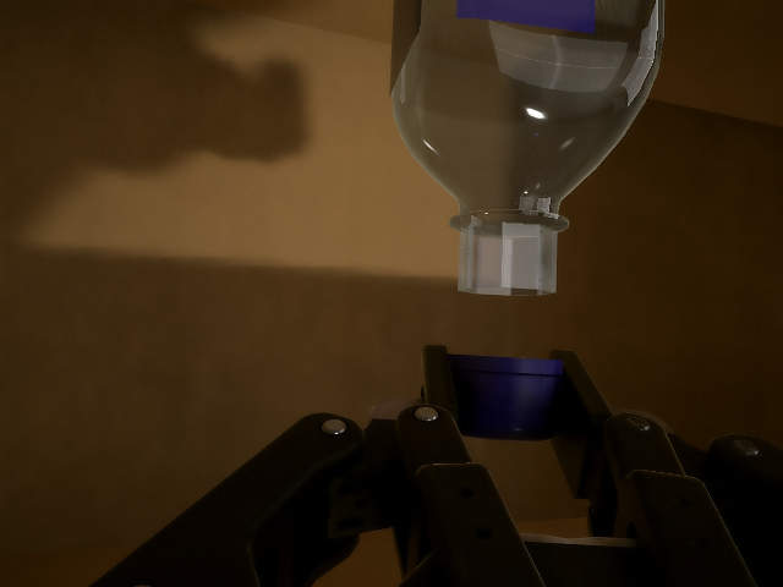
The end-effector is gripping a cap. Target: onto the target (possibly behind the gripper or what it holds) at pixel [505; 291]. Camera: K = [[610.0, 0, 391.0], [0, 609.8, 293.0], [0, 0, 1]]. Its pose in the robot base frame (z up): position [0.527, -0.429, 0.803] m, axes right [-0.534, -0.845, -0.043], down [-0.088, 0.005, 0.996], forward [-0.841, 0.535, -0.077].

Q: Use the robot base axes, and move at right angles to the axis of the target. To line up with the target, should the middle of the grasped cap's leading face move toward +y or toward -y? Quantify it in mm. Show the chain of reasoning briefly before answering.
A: Move to the right ≈ 0.5 mm, along [-0.37, -0.93, 0.00]
Move away from the viewer ≈ 2.0 mm, along [-0.93, 0.37, 0.00]
y: 0.5 × -0.93 + 2.0 × 0.37 = 0.3 mm
Answer: 0.3 mm +y

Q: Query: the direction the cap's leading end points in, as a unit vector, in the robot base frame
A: [-0.02, 0.00, -1.00]

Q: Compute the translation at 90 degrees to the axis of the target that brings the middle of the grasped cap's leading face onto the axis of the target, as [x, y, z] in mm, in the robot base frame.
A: [-2.1, 0.3, 0.0]

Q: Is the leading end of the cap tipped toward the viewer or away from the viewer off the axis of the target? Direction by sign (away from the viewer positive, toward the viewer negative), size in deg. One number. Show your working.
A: If it were straight, the cap would be seen about 91° from end-on
It's seen about 90° from end-on
Its back end leans 91 - 90 = 1° toward the viewer, so its leading end points away from the viewer
Answer: 1

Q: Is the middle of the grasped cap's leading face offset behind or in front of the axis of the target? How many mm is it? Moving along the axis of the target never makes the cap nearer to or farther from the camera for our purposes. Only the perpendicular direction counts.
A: Unclear from this view: probably between 8.0 mm in front and 8.0 mm behind. A closer look or another angle would help.

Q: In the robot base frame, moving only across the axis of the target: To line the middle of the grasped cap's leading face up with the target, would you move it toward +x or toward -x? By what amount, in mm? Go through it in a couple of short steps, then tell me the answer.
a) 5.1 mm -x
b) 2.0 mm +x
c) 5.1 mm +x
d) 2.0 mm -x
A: Move to the right ≈ 0.5 mm, along [-0.37, -0.93, 0.00]
Move away from the viewer ≈ 2.0 mm, along [-0.93, 0.37, 0.00]
x: 0.5 × -0.37 + 2.0 × -0.93 = -2.0 mm
Answer: d

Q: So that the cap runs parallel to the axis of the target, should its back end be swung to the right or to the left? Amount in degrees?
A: 1° right
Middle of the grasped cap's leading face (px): (502, 356)
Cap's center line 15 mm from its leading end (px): (499, 415)
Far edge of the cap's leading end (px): (502, 356)
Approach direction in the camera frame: [0.04, -1.00, 0.08]
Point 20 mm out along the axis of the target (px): (503, 367)
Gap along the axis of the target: 17.3 mm
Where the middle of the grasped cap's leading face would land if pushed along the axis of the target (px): (504, 291)
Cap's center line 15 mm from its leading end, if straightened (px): (500, 414)
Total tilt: 1°
